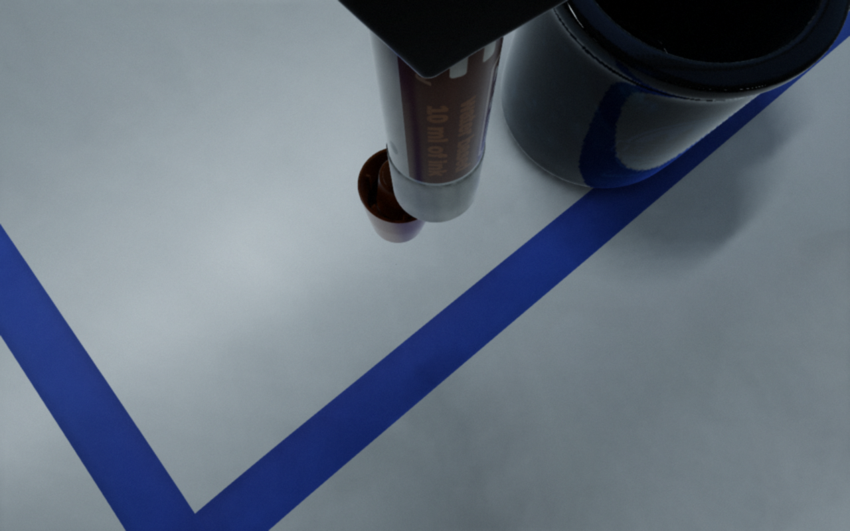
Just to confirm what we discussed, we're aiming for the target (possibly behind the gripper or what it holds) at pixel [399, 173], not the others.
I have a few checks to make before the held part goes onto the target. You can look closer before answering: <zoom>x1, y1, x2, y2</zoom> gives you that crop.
<zoom>340, 100, 510, 270</zoom>
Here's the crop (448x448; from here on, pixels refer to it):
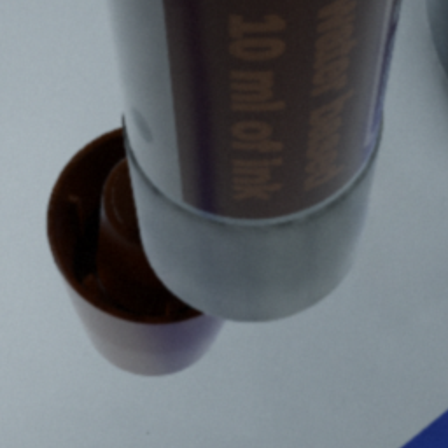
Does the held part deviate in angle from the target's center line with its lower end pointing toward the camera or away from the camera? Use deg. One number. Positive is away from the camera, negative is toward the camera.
-4
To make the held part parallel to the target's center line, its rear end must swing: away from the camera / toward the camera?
toward
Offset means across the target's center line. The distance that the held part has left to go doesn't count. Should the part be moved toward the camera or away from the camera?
away from the camera
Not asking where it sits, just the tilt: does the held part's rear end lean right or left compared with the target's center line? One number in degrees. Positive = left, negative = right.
5
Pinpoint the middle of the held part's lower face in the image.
(252, 221)
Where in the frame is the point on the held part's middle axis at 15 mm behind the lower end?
(252, 120)
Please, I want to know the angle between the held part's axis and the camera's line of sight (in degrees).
27
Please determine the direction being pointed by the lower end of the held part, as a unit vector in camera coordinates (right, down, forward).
[0.02, 0.31, 0.95]
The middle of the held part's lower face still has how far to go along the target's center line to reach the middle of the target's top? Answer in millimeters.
3 mm
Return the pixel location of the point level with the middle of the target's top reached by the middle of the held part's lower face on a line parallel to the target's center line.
(248, 236)
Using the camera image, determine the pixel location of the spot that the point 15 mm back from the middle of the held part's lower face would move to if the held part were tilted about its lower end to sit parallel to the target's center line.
(269, 135)
